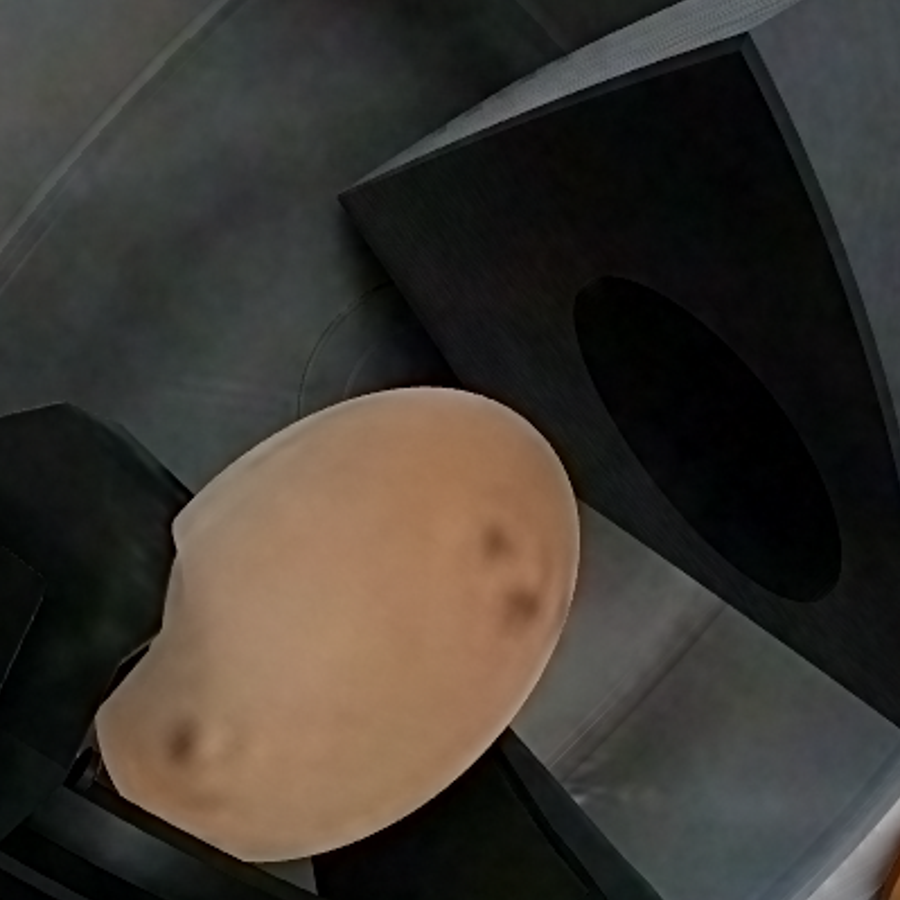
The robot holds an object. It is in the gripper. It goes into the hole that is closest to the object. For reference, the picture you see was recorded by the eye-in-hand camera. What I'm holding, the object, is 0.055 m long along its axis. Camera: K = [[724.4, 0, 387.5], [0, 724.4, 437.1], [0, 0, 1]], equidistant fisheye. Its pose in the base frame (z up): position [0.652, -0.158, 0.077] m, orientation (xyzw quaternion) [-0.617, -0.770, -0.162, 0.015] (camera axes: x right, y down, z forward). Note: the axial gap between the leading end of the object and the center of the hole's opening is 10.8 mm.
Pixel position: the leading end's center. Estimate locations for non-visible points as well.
[534, 429]
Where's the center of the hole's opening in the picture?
[699, 449]
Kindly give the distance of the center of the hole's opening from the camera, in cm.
6.9 cm
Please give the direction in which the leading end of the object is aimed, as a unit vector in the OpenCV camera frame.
[0.70, -0.72, 0.00]
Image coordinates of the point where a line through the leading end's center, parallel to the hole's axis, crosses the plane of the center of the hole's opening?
[619, 363]
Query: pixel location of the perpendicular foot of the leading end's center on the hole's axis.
[613, 522]
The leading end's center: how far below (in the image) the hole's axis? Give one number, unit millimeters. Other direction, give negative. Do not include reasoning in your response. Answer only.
-11.2
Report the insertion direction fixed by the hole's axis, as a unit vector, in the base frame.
[-0.75, 0.66, 0.00]
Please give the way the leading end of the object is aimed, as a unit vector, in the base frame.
[-0.85, 0.53, -0.01]
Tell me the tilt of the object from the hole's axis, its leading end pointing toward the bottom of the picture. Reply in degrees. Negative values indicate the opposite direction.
-8.4
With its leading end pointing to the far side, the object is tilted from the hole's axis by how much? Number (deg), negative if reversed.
-4.4
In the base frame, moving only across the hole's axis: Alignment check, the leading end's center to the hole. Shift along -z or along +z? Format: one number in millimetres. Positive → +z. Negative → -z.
7.6
